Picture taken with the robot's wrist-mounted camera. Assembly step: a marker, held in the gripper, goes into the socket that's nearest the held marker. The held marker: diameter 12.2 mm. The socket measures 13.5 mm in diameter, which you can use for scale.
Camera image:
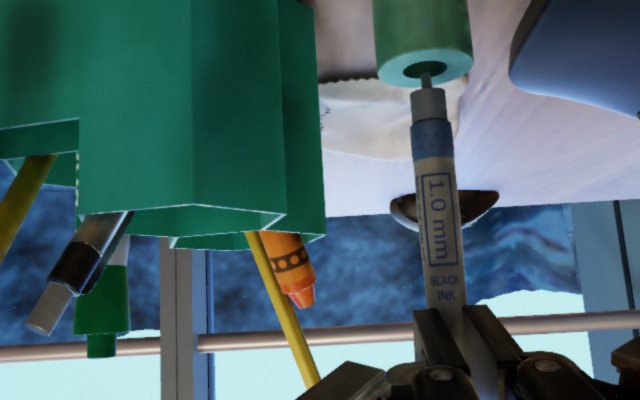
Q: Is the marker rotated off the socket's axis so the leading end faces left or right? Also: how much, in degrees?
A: 0°
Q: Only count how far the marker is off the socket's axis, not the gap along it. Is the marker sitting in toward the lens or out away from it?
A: in
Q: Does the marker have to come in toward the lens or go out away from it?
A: out
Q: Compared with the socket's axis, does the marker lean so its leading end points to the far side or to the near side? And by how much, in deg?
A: near side, 3°
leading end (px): (425, 72)
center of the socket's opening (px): (425, 69)
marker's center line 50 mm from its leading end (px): (440, 239)
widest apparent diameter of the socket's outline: 45 px
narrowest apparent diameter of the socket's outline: 17 px
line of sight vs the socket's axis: 68°
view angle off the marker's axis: 71°
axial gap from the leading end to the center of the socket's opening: 2.0 mm
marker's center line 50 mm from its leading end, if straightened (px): (441, 238)
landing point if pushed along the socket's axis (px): (424, 66)
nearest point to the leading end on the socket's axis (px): (425, 76)
